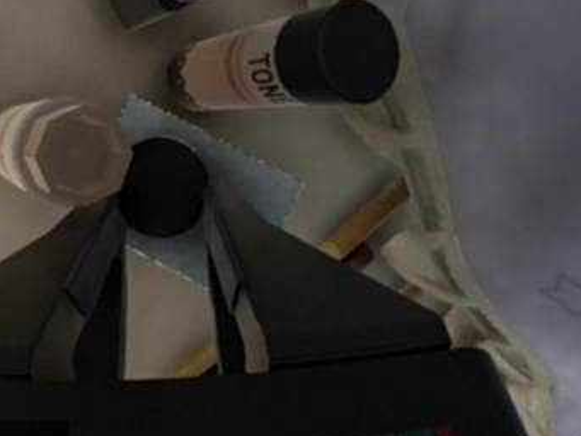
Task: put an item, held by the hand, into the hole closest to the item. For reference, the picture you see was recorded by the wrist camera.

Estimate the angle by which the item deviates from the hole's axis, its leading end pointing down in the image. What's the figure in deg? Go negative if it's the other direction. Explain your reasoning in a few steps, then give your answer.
Leading end at (162, 178)
10 mm back along its center line: (160, 182)
If it were straight, that would be at (157, 176)
The difference has a component of 6.1 px down in the image
At about 4.69 px/mm, that's 6.1 / 4.69 = 1.3 mm
Its back end leans asin(1.3 / 10) = 7° that way, so its leading end points up in the image
Answer: -7
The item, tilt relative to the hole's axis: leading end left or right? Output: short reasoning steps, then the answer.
Leading end at (162, 178)
10 mm back along its center line: (160, 182)
If it were straight, that would be at (157, 176)
The difference has a component of 3.0 px right
At about 4.68 px/mm, that's 3.0 / 4.68 = 0.6 mm
Its back end leans asin(0.6 / 10) = 3° that way, so its leading end points left
Answer: left
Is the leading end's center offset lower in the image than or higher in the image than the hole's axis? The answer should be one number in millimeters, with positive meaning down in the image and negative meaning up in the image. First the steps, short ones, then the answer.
Leading end at (162, 178), hole at (160, 188)
Gap along the axis ≈ 1.8 mm
Pushed straight in, it lands at (162, 179)
Its miss has a component of 9.4 px up in the image
Scale that way ≈ 4.32 px/mm
Offset = 9.4 / 4.32 = 2.2 mm
Answer: -2.2
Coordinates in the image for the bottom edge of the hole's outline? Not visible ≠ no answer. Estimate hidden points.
(160, 233)
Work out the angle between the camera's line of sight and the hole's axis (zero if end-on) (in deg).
6 deg
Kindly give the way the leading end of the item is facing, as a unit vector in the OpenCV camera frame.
[-0.03, -0.01, 1.00]
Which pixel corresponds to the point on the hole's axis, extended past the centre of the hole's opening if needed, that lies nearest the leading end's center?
(159, 188)
